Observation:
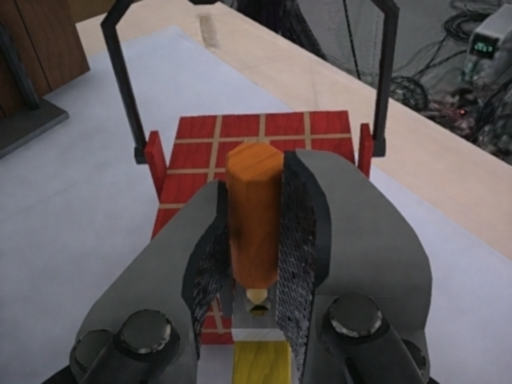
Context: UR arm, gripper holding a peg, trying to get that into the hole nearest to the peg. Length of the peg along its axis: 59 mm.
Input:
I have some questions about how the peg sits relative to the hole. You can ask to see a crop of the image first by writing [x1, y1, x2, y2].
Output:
[190, 240, 310, 360]
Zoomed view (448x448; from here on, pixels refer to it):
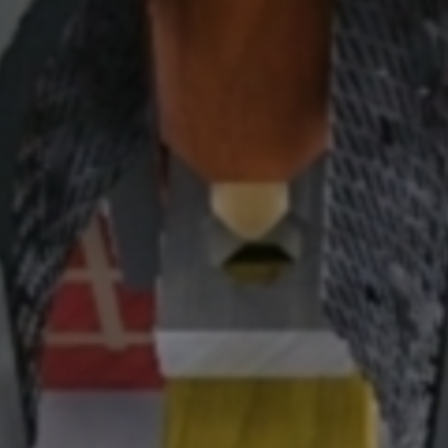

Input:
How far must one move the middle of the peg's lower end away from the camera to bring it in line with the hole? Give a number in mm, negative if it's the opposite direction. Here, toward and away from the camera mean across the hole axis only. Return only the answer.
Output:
2.8

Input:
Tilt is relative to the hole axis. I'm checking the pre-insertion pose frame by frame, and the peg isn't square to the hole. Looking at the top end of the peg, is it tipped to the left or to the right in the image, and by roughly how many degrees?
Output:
To the right, about 3°

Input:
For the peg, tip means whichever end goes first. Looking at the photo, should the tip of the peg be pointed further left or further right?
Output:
It should be pointed further right.

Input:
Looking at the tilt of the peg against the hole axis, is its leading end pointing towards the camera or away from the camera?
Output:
Away
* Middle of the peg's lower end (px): [250, 222]
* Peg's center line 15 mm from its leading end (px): [248, 117]
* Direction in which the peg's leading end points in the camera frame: [0.01, 0.68, 0.73]
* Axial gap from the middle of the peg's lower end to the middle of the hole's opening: 6.8 mm
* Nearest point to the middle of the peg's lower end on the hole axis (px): [249, 193]
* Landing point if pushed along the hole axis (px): [256, 268]
